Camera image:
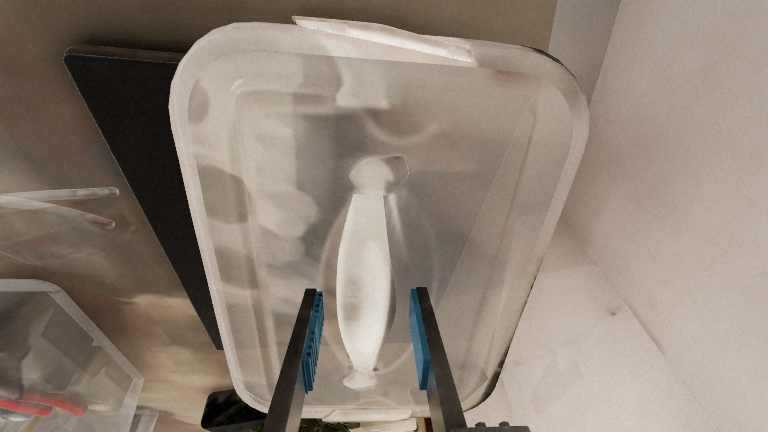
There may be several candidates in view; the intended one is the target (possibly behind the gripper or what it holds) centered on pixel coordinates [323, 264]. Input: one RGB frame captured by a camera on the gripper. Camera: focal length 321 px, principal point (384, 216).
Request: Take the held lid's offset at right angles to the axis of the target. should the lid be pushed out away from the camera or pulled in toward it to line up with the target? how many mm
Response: pushed out away from the camera, 31.2 mm
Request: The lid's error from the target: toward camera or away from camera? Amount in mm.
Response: Toward camera, 31.2 mm.
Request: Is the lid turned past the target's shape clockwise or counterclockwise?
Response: counterclockwise
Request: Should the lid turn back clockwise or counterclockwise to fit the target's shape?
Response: clockwise
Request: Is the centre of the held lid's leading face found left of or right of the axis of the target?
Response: right
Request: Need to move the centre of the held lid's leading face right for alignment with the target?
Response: no
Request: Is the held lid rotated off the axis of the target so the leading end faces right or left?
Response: right
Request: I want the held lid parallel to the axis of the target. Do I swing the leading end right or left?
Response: left
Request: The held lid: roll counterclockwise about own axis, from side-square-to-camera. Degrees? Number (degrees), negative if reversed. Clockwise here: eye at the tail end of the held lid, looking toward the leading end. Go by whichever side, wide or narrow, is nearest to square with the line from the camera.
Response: -4
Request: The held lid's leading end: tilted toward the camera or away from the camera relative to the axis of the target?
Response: away
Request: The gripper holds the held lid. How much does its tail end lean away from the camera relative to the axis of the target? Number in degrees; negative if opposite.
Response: -15
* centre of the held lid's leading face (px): (374, 280)
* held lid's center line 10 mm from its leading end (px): (374, 292)
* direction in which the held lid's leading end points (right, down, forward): [-0.04, -0.48, 0.88]
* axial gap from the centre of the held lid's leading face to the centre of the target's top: 37.5 mm
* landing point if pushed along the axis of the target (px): (370, 234)
